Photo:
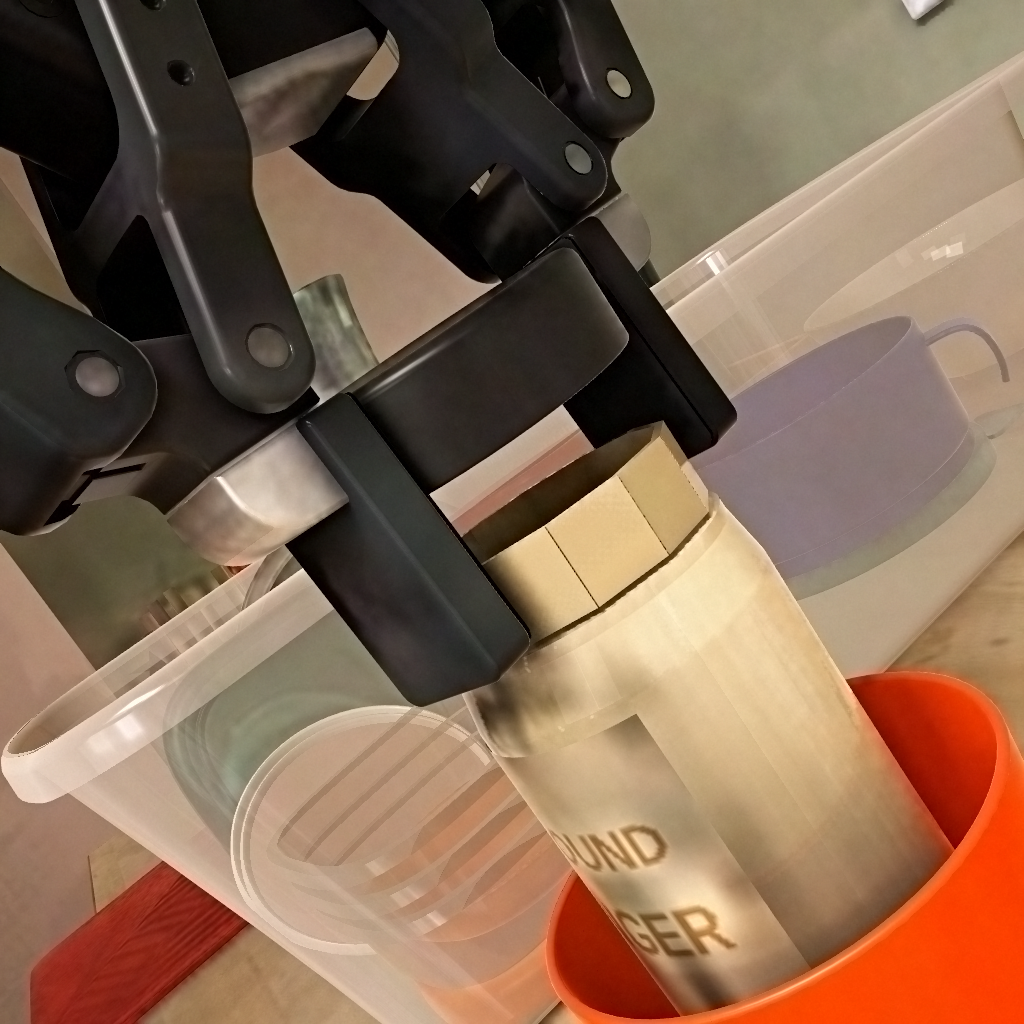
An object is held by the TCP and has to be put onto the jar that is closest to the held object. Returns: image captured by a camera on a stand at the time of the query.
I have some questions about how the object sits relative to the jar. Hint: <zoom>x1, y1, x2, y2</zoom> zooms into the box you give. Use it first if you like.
<zoom>310, 220, 820, 730</zoom>
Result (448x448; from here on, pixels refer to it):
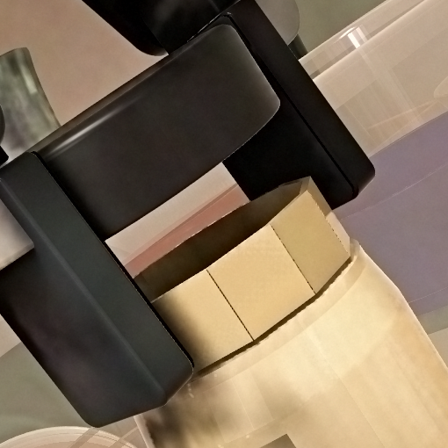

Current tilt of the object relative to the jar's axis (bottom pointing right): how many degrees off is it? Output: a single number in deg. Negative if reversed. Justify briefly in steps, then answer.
Bottom at (150, 189)
10 mm back along its center line: (114, 136)
If it were straight, that would be at (114, 136)
The difference has a component of 0.7 px left
At about 6.45 px/mm, that's 0.7 / 6.45 = 0.1 mm
Its upper end leans asin(0.1 / 10) = 1° that way, so its bottom points right
So: 1

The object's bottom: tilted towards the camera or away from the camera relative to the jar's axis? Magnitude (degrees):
3° away

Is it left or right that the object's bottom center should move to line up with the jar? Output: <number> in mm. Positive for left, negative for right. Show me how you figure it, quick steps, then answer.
Bottom at (150, 189), jar at (194, 251)
Gap along the axis ≈ 12.0 mm
Pushed straight on, it lands at (192, 252)
Its miss has a component of 2.4 px left
Scale that way ≈ 6.33 px/mm
Offset = 2.4 / 6.33 = 0.4 mm
So: -0.4

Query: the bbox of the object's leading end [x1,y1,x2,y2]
[23, 102, 282, 281]

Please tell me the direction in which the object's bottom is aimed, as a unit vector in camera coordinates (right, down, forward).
[0.56, 0.81, 0.18]

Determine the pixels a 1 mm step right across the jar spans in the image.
6.3

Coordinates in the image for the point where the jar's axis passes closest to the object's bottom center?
(152, 188)
